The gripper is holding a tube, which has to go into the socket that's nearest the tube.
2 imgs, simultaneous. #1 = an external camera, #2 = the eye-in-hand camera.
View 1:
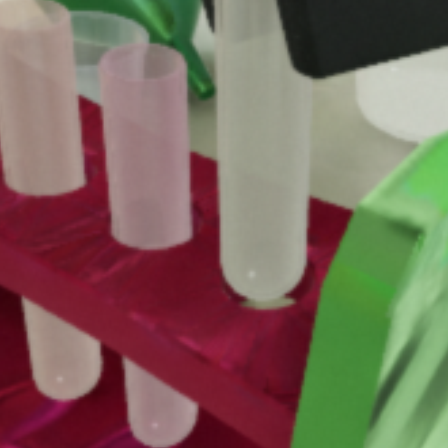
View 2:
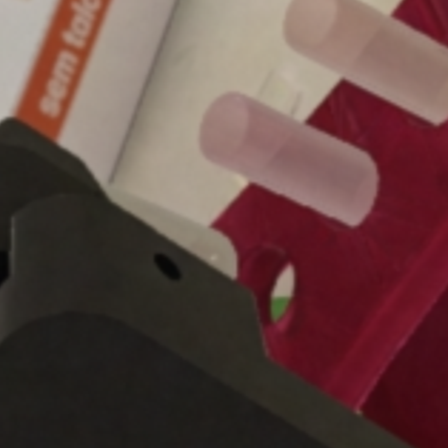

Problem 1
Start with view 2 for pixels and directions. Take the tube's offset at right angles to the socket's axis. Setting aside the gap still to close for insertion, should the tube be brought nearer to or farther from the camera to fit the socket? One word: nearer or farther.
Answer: nearer
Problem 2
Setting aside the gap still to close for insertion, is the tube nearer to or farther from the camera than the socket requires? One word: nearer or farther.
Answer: farther
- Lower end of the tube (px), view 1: (263, 290)
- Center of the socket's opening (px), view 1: (269, 276)
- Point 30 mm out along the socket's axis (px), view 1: (273, 96)
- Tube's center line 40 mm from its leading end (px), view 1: (265, 29)
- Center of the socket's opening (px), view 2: (260, 285)
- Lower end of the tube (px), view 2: (226, 273)
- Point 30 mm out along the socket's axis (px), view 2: (119, 229)
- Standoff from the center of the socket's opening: 2 mm
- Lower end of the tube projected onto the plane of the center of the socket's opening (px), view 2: (237, 277)
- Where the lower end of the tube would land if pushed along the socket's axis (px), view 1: (263, 303)
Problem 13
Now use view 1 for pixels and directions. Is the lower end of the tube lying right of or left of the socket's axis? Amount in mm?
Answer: Left, 1 mm
